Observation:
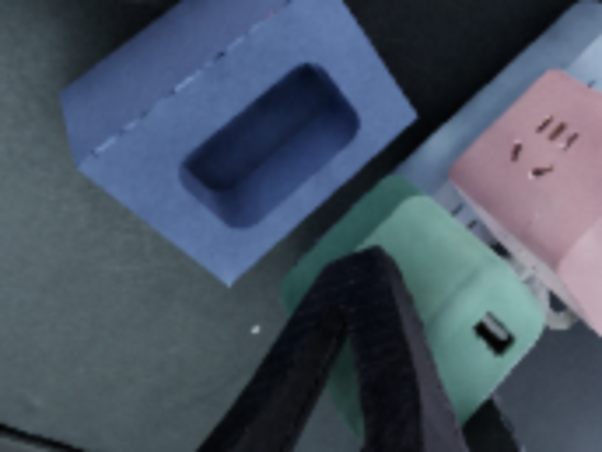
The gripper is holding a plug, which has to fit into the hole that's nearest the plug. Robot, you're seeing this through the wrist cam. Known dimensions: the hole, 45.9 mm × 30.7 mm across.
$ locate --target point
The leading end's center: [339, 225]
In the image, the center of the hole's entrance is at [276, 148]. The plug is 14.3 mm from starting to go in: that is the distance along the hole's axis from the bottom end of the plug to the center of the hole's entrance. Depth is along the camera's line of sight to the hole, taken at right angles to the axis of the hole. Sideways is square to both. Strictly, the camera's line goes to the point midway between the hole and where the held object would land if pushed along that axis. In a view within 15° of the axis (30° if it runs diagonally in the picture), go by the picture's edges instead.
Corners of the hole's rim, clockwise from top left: [166, 172], [312, 52], [368, 127], [241, 238]
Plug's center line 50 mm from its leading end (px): [432, 339]
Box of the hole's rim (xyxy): [166, 52, 368, 238]
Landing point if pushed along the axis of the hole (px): [317, 198]
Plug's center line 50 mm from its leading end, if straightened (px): [442, 354]
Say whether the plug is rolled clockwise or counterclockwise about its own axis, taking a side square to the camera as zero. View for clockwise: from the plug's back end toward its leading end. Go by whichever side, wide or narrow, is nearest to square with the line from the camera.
Counterclockwise
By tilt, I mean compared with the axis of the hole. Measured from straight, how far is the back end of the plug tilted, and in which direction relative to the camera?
7°, toward the camera
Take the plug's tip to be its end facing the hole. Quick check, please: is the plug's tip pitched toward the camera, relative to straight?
No
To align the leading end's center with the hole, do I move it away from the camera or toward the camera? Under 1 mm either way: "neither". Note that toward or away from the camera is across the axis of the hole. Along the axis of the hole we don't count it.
Toward
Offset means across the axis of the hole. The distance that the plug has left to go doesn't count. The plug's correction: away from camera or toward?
Toward the camera.
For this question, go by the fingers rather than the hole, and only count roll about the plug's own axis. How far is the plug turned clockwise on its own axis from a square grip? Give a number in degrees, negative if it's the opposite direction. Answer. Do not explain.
-1
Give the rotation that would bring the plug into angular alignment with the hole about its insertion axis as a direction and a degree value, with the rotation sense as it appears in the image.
clockwise 3 deg
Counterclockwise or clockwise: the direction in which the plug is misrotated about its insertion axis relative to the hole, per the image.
counterclockwise
